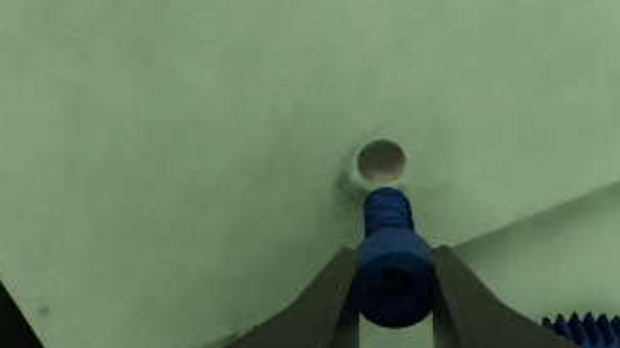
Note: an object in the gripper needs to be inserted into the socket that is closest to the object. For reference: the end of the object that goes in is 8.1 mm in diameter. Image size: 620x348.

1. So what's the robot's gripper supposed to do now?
Shift the object 0.16 cm closer to the camera. Then guide it straight in.
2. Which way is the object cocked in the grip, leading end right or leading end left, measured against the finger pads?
Left
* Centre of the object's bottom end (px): (387, 208)
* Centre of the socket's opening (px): (381, 162)
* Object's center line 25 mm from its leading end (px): (395, 280)
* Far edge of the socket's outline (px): (385, 184)
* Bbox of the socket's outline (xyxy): [357, 140, 405, 184]
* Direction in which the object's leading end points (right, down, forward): [-0.04, -0.32, 0.95]
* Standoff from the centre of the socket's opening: 1.58 cm
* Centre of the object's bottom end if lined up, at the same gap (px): (387, 200)
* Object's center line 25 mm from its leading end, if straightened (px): (399, 285)
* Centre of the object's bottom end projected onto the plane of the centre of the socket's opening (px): (381, 170)
